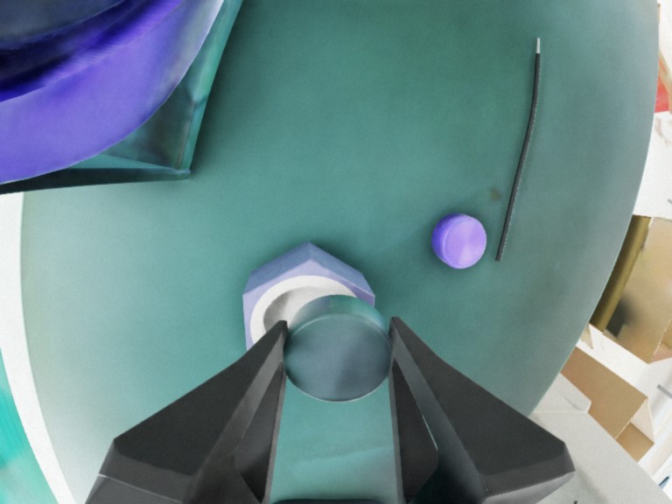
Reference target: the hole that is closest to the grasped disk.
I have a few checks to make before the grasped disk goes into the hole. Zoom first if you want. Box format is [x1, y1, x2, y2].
[170, 190, 440, 460]
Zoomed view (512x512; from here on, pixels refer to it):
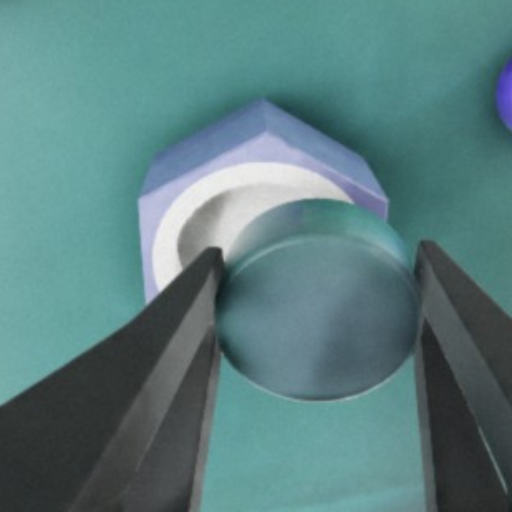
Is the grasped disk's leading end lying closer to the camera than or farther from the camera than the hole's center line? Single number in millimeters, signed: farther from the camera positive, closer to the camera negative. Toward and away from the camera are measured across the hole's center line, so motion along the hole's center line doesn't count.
-0.6
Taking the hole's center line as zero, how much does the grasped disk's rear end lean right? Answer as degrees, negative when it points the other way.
-7.1
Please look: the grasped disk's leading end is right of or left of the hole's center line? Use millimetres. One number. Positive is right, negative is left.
10.6
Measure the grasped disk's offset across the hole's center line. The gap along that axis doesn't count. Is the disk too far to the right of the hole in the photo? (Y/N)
Y
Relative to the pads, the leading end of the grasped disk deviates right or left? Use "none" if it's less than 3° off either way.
none
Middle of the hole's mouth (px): [263, 265]
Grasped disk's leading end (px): [317, 283]
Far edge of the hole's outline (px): [277, 336]
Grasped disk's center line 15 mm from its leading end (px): [318, 327]
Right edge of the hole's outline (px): [352, 251]
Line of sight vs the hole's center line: 30.3°
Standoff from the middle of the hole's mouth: 11.7 mm
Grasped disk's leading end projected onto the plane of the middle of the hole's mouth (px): [310, 255]
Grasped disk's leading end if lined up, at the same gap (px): [266, 294]
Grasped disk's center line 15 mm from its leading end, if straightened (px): [328, 327]
